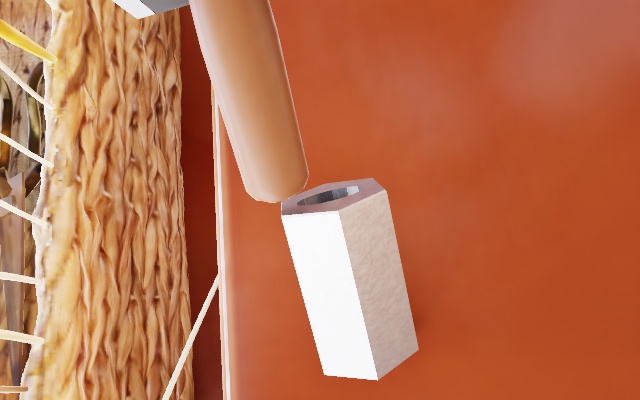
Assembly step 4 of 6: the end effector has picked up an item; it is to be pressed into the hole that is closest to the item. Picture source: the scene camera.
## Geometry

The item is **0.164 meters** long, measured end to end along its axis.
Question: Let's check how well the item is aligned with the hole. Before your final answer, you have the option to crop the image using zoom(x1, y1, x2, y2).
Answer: zoom(70, 0, 420, 350)
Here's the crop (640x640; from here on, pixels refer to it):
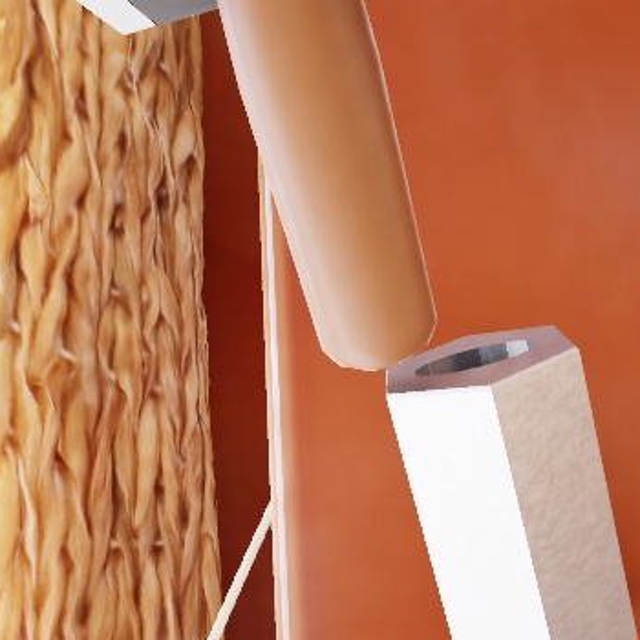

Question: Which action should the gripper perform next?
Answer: Move the item 12.7 mm right and 5.1 mm to the far side. Then slide it straight in.

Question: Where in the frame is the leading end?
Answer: (386, 359)

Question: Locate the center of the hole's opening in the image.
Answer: (475, 357)

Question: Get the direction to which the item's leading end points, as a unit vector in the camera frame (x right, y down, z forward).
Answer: [0.23, 0.94, 0.26]

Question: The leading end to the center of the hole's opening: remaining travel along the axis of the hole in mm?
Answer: 4.3 mm

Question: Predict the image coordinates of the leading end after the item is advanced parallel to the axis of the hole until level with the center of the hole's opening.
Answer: (394, 387)
